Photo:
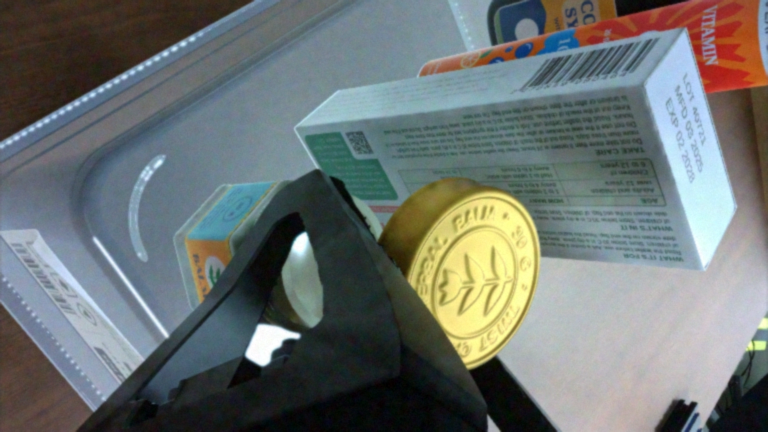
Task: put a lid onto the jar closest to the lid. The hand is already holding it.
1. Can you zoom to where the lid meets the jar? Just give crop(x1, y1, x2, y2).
crop(120, 22, 530, 432)
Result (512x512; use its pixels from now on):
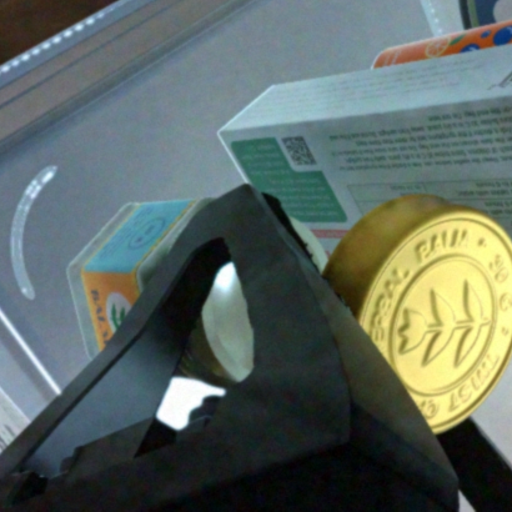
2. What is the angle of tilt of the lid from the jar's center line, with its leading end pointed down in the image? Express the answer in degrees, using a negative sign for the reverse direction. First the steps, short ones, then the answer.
Leading end at (404, 308)
10 mm back along its center line: (444, 325)
If it were straight, that would be at (451, 312)
The difference has a component of 13.5 px down in the image
At about 6.16 px/mm, that's 13.5 / 6.16 = 2.2 mm
Its rear end leans asin(2.2 / 10) = 13° that way, so its leading end points up in the image
Answer: -13
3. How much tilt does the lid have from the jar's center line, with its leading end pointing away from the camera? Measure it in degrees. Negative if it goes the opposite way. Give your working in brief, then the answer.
Leading end at (404, 308)
10 mm back along its center line: (444, 325)
If it were straight, that would be at (451, 312)
The difference has a component of 4.2 px toward the camera
At about 3.73 px/mm, that's 4.2 / 3.73 = 1.1 mm
Its rear end leans asin(1.1 / 10) = 6° that way, so its leading end points away from the camera
Answer: 6
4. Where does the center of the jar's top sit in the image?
(272, 299)
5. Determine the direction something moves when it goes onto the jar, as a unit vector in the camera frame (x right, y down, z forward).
[-0.70, 0.00, 0.71]
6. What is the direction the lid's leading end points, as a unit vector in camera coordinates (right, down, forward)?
[-0.58, -0.20, 0.79]
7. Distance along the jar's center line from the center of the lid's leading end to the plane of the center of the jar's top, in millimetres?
35.6 mm
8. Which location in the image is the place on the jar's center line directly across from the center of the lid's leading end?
(407, 308)
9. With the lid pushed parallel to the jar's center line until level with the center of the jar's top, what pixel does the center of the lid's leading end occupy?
(269, 299)
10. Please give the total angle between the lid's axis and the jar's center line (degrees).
14 deg
